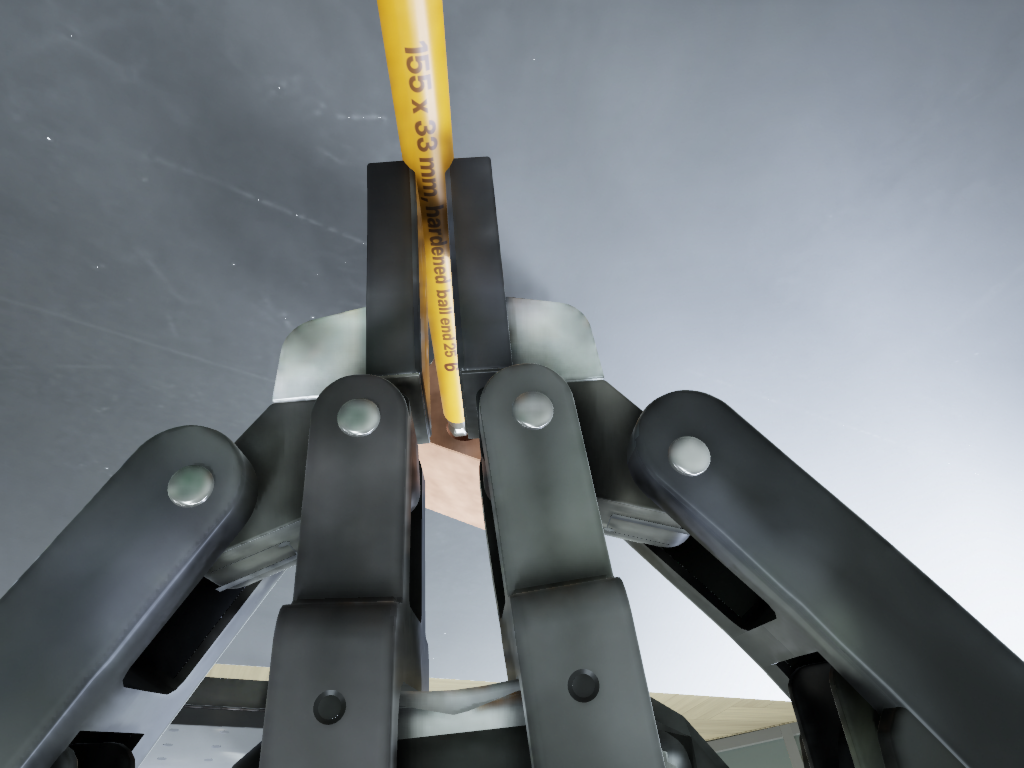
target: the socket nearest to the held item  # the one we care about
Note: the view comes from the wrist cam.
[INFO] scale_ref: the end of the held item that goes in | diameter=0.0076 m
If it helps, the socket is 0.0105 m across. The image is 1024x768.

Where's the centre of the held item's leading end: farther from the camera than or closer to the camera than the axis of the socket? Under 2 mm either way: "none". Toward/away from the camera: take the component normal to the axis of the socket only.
closer

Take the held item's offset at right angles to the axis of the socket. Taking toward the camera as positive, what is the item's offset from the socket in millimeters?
3.3 mm
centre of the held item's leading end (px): [460, 428]

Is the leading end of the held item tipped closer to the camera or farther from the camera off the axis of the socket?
farther

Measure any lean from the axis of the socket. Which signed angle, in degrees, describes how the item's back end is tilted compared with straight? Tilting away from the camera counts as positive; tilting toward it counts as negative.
-14.6°
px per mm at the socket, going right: 3.6
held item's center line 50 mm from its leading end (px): [449, 333]

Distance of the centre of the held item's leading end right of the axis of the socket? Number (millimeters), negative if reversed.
-1.5

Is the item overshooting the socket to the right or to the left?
left
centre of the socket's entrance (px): [465, 425]
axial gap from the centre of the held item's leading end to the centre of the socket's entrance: 3.3 mm

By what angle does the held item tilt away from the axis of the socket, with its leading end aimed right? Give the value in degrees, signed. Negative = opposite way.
-0.1
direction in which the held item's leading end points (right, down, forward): [-0.02, 0.46, 0.89]
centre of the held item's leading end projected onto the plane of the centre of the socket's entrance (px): [460, 435]
